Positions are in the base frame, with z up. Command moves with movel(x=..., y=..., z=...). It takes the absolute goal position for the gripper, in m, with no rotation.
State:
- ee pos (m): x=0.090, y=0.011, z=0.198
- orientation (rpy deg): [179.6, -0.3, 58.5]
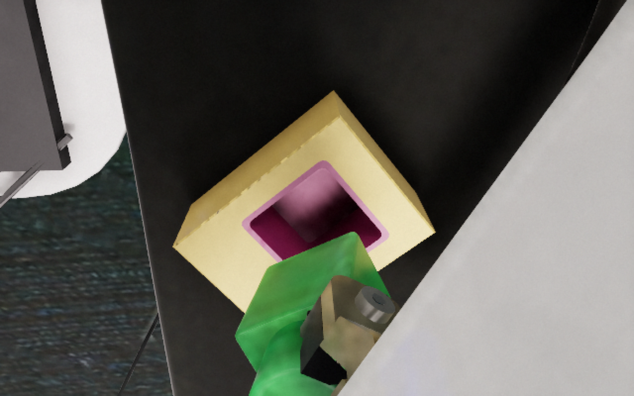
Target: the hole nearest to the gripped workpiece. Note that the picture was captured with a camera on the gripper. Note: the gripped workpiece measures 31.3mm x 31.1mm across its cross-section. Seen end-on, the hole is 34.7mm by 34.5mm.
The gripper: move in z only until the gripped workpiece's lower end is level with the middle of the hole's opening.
movel(x=0.090, y=0.011, z=0.167)

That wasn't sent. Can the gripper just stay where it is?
movel(x=0.090, y=0.011, z=0.198)
